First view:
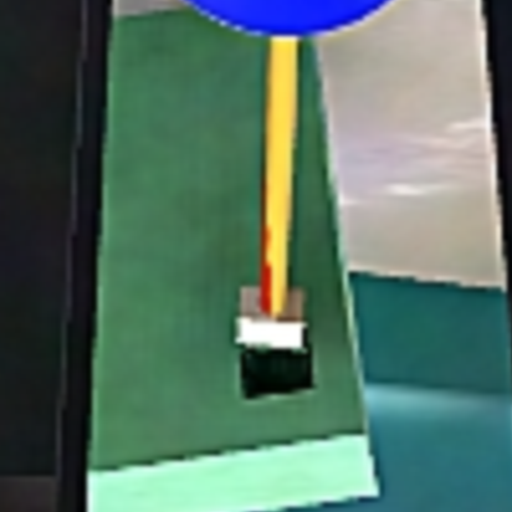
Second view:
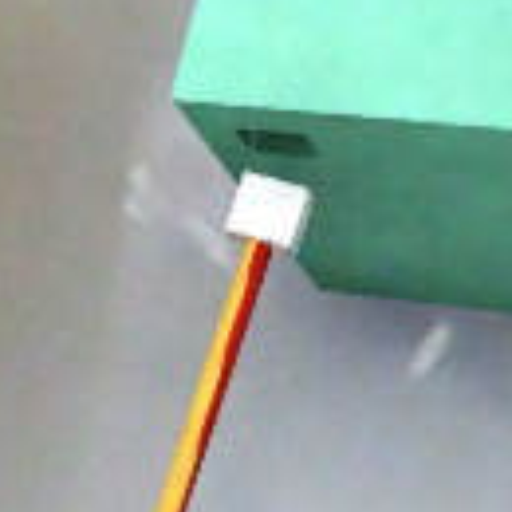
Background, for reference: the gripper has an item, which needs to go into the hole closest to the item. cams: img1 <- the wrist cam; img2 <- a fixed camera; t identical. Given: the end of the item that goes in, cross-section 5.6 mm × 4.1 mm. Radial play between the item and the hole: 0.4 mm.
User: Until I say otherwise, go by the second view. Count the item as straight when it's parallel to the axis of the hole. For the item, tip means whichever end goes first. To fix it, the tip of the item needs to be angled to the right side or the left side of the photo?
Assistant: It needs to be angled to the left side.

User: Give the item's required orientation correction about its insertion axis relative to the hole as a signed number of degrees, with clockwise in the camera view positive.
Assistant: -10°

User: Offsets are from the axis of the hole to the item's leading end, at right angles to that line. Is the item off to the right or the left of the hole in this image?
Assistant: The right

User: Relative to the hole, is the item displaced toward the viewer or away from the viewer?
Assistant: Away from the viewer

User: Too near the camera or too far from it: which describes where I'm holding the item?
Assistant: Too far from it.

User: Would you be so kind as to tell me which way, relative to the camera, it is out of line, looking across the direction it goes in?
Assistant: Away from the camera
